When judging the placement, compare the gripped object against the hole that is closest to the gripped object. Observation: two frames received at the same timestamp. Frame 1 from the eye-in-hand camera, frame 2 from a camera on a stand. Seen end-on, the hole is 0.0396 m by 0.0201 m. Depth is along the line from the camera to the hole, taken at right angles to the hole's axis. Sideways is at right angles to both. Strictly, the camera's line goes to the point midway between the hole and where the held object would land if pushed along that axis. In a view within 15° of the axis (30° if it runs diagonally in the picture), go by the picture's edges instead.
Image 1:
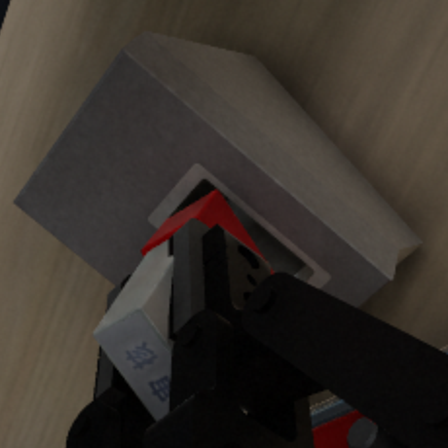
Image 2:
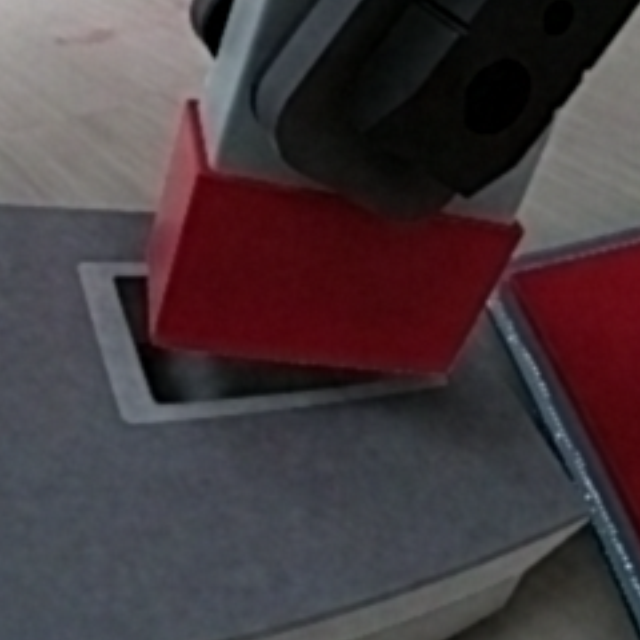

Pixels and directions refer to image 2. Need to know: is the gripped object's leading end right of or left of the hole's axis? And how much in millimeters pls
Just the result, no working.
1.6 mm right
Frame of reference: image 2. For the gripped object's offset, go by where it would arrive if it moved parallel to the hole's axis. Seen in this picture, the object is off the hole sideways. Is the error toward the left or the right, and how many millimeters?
Toward the right, 1.6 mm
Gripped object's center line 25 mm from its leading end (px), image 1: (208,301)
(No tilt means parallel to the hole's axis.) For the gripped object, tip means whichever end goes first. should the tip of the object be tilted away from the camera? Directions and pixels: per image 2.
yes
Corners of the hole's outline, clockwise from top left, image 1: (203,177), (316,271), (269,314), (162,224)
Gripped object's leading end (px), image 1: (229,261)
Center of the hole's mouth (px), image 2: (273,330)
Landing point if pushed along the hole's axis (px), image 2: (281,341)
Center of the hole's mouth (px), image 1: (238,247)
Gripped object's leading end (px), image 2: (296,315)
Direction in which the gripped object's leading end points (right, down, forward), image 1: [0.22, -0.37, 0.90]
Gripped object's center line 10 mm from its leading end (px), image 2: (322,250)
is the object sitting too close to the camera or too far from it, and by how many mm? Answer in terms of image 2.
too close to the camera, 1.2 mm
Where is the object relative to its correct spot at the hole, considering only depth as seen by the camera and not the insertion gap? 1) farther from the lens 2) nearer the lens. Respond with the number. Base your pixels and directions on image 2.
2
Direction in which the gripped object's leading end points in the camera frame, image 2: [-0.27, 0.86, 0.43]
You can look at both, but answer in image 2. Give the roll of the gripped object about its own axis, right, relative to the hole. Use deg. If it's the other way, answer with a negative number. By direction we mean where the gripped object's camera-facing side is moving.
-16
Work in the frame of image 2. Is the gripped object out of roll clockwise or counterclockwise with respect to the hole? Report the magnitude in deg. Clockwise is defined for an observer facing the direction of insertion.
16° clockwise
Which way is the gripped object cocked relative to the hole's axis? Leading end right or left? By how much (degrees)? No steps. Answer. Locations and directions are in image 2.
7° right
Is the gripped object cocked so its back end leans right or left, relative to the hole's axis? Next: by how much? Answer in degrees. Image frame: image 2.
7° left
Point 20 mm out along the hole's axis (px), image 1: (218,285)
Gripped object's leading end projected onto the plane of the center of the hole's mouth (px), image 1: (234,252)
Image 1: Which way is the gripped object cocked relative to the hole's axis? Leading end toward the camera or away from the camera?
Away
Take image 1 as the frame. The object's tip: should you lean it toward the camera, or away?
toward
